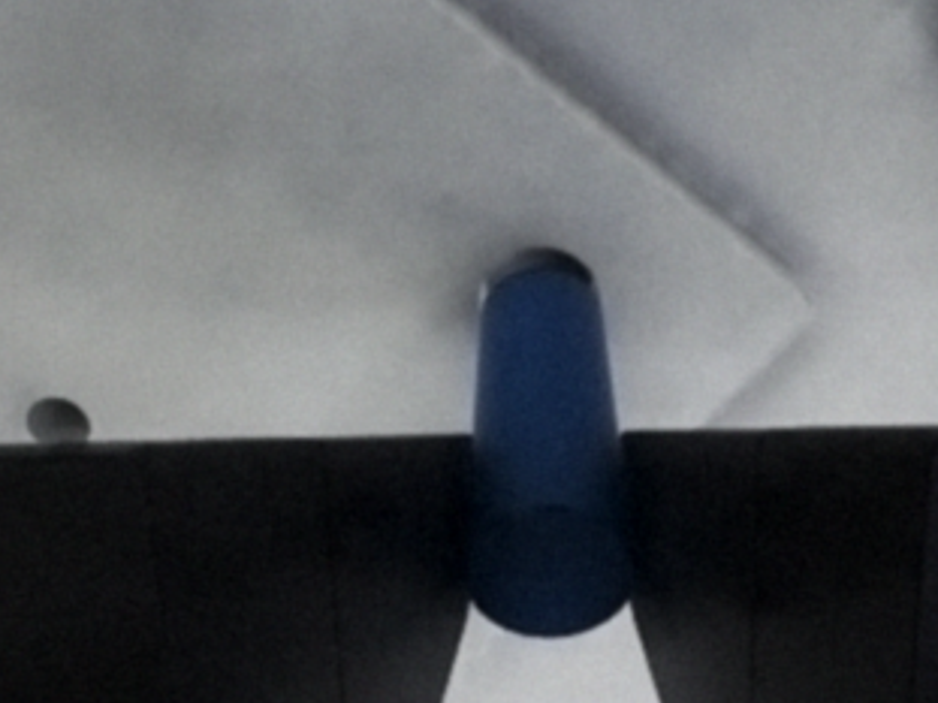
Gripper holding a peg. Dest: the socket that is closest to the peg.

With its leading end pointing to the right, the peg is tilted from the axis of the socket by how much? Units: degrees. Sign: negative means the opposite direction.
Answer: +1

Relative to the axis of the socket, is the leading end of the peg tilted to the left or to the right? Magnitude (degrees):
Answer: Right, 1°

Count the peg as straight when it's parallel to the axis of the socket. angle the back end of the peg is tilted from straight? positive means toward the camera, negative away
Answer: -4°

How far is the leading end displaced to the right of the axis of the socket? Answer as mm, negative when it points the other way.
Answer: +0.2

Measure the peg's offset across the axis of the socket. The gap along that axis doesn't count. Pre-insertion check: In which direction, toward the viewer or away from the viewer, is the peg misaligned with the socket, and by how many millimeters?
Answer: Toward the viewer, 2.3 mm

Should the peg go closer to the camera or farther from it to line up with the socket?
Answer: Farther

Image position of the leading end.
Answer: (541,321)

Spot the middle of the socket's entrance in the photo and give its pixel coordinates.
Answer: (539,304)

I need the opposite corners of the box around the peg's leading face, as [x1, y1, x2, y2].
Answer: [480, 265, 602, 373]

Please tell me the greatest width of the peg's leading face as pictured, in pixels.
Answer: 123 px

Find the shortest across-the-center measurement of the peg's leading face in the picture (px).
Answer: 107 px

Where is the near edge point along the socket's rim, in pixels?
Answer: (536,247)

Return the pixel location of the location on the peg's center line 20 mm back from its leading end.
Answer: (544,405)

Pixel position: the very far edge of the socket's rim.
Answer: (542,358)

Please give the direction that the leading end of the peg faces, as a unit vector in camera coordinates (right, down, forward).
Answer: [-0.01, -0.50, 0.87]

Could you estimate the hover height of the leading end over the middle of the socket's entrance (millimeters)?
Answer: 10.5 mm

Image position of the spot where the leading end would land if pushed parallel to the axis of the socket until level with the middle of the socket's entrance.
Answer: (539,289)

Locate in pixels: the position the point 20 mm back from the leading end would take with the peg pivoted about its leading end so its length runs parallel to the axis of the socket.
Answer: (545,395)

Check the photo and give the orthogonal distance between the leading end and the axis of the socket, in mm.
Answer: 2.3 mm
